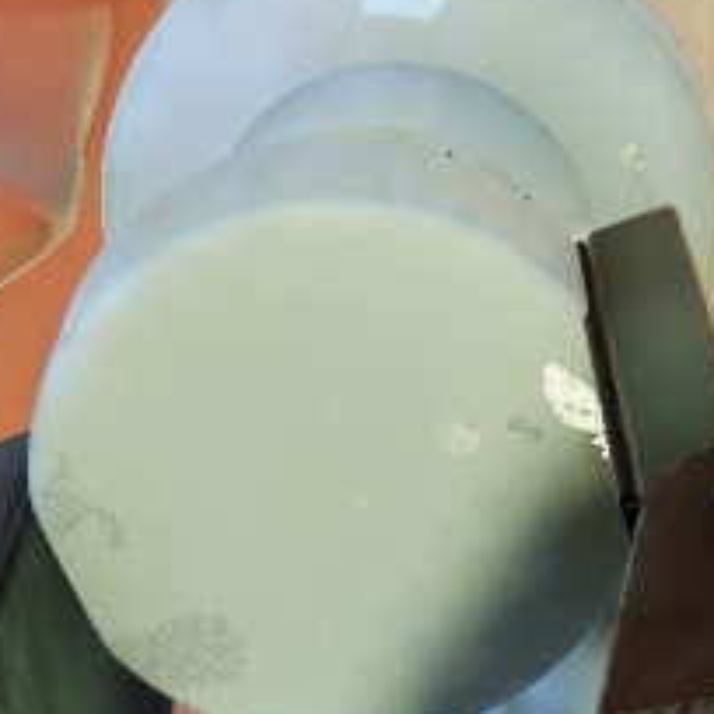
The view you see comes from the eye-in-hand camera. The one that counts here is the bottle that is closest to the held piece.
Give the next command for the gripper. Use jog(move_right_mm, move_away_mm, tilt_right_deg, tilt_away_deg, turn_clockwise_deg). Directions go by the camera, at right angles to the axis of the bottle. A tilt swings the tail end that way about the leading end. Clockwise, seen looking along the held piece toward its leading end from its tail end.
jog(0.0, 1.6, -7, 0, 0)

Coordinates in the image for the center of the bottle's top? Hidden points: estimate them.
[378, 319]

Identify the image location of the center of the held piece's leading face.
[344, 413]

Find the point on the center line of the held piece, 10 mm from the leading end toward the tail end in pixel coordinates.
[339, 483]

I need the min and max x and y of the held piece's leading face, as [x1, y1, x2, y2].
[54, 138, 633, 657]

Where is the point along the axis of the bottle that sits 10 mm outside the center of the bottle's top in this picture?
[360, 369]

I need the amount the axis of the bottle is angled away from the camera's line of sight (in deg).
23°

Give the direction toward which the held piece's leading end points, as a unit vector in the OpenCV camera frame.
[-0.02, -0.45, 0.89]

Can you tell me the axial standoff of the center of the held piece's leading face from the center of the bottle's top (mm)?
21.4 mm

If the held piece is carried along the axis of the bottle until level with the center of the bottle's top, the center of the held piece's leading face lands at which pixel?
[384, 301]

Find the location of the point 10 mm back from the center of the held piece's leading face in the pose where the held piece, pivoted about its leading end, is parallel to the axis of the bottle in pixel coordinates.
[321, 477]

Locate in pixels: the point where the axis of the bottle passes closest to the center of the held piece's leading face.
[337, 434]

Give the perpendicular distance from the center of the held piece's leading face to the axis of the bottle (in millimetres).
1.6 mm
